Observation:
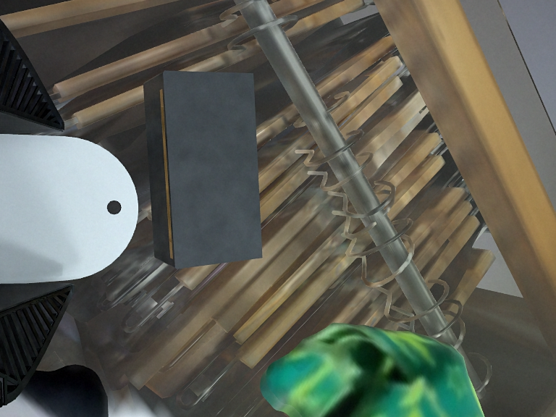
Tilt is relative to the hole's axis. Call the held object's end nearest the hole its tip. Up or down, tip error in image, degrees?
Down 3°

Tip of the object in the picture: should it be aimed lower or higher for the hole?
higher

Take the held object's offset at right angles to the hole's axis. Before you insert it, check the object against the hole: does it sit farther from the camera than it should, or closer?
Closer

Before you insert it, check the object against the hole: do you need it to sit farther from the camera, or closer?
Farther

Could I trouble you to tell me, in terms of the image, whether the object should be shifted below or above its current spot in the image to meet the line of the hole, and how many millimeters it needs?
Above, 11.3 mm

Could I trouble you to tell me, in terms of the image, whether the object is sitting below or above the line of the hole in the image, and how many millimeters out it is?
Below, 11.3 mm

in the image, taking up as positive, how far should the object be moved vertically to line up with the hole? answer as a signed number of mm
+11.3 mm
